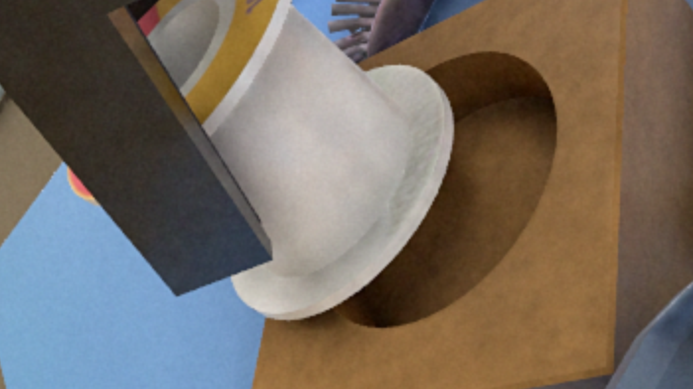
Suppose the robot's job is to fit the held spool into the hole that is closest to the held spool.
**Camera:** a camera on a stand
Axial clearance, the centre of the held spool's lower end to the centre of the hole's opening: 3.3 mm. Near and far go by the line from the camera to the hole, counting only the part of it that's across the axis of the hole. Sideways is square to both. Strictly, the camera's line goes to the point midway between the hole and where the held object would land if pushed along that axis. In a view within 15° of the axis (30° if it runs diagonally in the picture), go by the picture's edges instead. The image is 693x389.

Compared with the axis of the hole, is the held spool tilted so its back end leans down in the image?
no
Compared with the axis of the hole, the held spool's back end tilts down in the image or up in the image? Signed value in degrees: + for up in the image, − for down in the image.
3.0
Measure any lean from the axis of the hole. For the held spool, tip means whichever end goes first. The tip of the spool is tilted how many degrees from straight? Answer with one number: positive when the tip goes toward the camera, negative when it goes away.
+2.6°
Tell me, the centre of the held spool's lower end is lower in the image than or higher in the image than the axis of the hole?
lower
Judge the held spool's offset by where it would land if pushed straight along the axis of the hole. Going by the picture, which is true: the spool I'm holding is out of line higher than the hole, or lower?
lower
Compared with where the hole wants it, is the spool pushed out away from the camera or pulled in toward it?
Pushed out
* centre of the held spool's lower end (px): (338, 192)
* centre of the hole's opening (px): (423, 185)
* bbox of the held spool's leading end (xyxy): [238, 73, 453, 319]
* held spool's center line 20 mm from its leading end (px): (255, 126)
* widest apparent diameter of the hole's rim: 315 px
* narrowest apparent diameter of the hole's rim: 191 px
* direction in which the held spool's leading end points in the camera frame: [0.66, 0.45, 0.60]
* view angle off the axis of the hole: 52.2°
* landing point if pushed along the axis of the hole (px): (350, 201)
